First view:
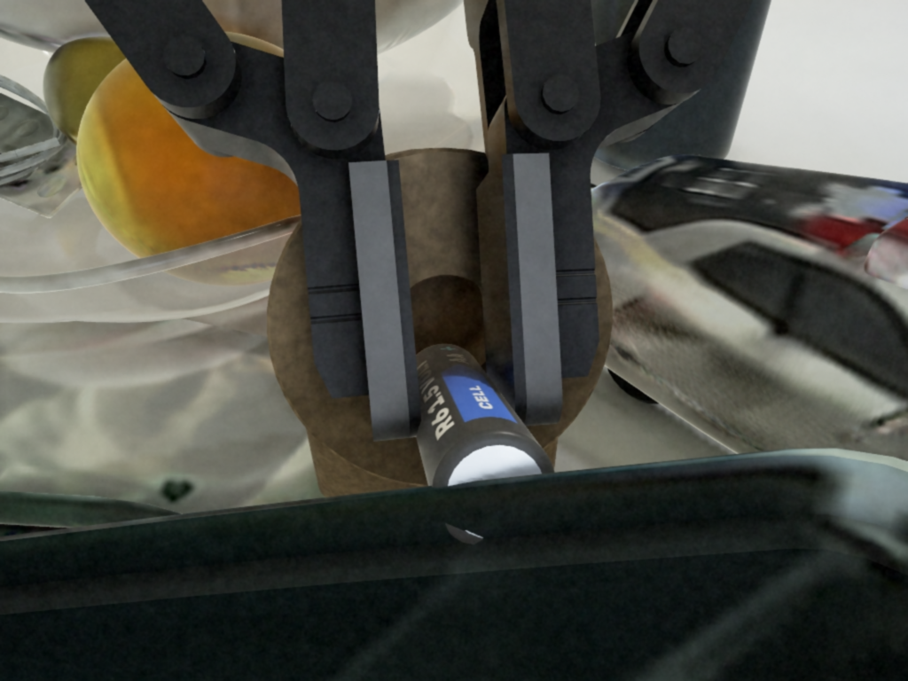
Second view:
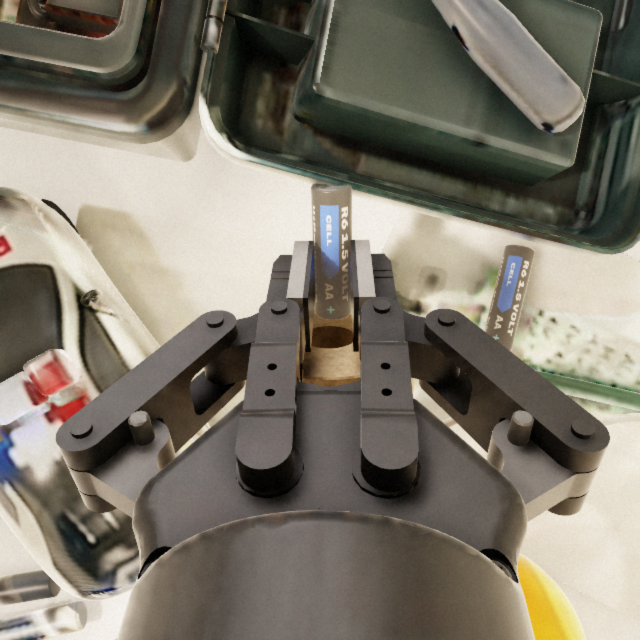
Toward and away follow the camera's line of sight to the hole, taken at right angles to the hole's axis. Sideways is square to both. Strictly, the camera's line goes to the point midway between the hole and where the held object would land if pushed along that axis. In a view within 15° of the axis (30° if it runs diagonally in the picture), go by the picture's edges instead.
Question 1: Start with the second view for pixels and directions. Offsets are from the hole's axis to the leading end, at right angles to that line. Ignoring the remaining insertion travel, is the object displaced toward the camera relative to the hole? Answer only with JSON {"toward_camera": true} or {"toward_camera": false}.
{"toward_camera": false}

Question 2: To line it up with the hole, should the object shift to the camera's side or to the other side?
the camera's side

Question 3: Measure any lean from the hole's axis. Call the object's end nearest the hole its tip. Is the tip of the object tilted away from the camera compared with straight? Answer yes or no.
yes

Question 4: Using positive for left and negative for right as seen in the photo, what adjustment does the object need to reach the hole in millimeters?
+1.7 mm
